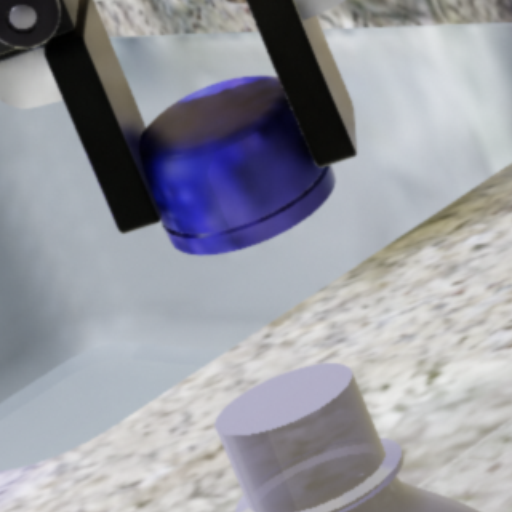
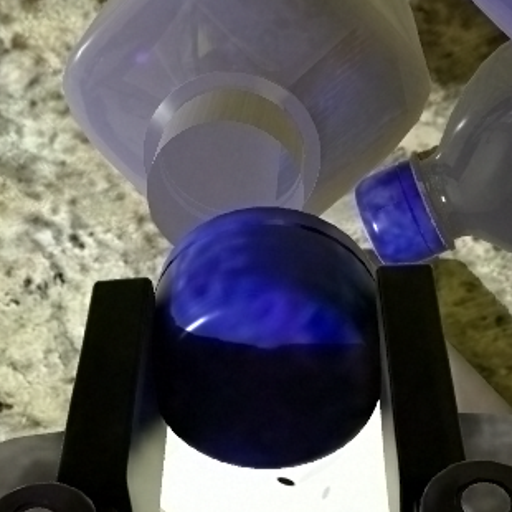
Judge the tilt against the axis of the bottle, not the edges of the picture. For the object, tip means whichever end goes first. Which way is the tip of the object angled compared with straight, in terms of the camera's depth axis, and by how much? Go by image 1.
Away from the camera, 7°
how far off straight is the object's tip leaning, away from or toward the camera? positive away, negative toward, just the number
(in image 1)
+7°
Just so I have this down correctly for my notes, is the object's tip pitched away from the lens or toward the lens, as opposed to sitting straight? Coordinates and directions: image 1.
Away
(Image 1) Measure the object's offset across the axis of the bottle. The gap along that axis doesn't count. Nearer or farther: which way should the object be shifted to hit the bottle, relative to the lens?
Farther
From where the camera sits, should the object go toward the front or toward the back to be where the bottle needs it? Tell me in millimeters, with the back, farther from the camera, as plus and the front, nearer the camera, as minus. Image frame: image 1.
+2 mm
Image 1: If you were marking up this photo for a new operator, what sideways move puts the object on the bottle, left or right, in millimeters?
Left, 8 mm
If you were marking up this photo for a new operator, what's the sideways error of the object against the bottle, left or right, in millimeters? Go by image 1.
Right, 8 mm
